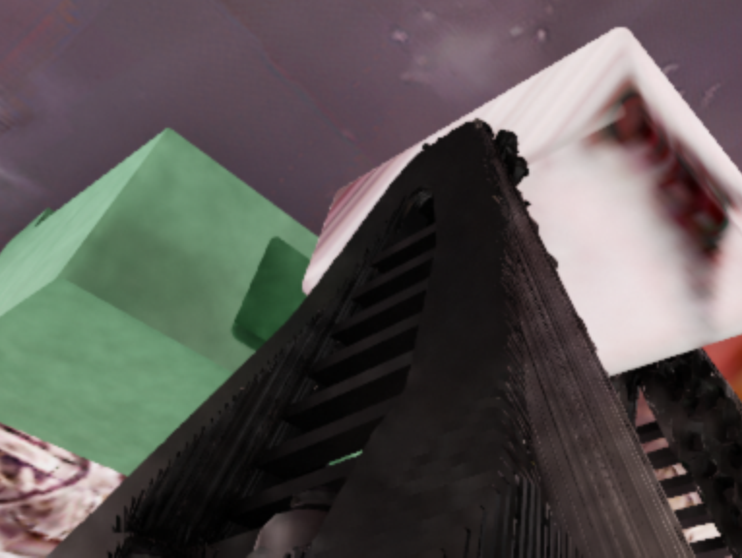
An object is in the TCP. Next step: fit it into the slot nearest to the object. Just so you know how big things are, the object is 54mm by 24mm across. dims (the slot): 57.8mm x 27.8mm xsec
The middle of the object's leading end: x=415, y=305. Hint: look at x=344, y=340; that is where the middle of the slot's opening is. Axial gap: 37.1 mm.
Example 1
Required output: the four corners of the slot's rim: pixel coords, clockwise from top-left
x=273, y=233, x=428, y=343, x=413, y=443, x=228, y=334
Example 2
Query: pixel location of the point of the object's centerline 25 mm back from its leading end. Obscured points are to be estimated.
x=510, y=264
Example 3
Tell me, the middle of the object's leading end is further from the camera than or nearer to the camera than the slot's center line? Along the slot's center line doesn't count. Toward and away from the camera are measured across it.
Nearer
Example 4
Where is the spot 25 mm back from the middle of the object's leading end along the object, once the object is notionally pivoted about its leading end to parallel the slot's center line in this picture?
x=512, y=260
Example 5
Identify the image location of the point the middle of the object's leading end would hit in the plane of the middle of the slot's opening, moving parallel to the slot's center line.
x=295, y=362
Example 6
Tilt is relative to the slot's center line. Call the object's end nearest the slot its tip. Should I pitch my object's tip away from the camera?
No.
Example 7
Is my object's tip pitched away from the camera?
Yes.
